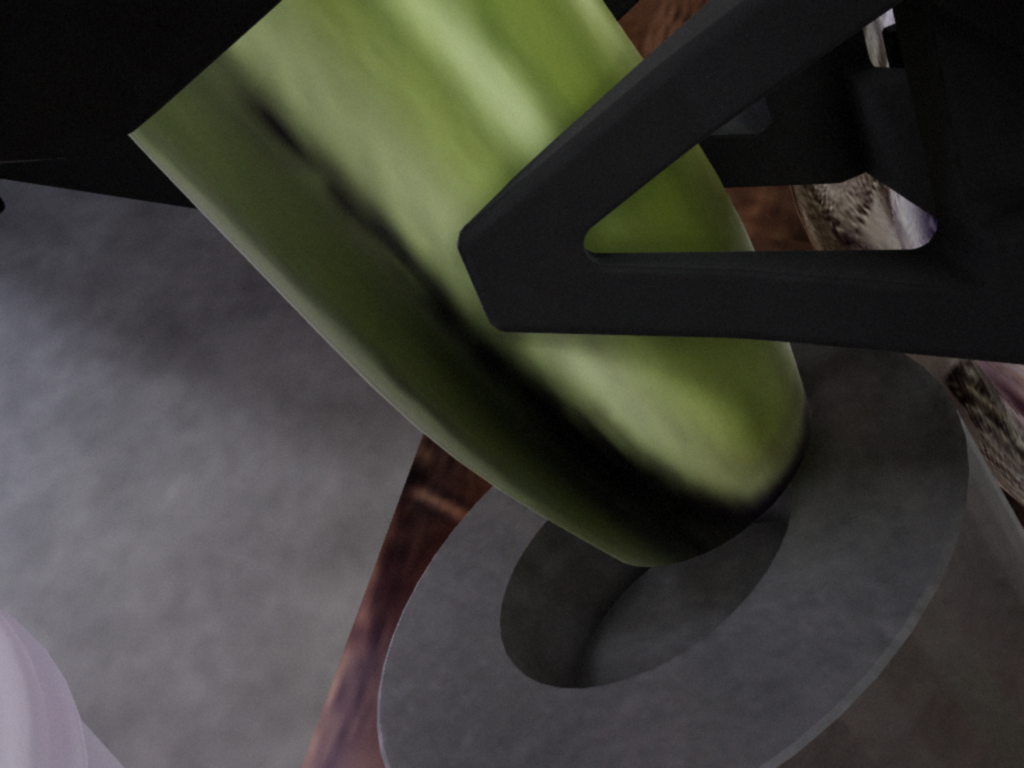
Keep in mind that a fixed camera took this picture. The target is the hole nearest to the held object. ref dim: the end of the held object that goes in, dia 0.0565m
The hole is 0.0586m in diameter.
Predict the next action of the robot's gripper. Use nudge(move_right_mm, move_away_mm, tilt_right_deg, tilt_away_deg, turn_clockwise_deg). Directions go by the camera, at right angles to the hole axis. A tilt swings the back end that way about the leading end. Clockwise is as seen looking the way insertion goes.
nudge(-17.3, -3.9, 3, 0, 0)
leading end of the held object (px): (702, 471)
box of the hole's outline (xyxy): [500, 431, 792, 688]
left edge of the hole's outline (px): (503, 647)
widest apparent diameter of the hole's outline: 336 px
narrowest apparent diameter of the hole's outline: 194 px
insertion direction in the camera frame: [0.56, 0.73, 0.40]
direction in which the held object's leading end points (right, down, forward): [0.61, 0.69, 0.39]
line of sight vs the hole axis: 56°
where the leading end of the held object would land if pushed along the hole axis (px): (709, 481)
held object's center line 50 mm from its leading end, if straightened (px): (547, 252)
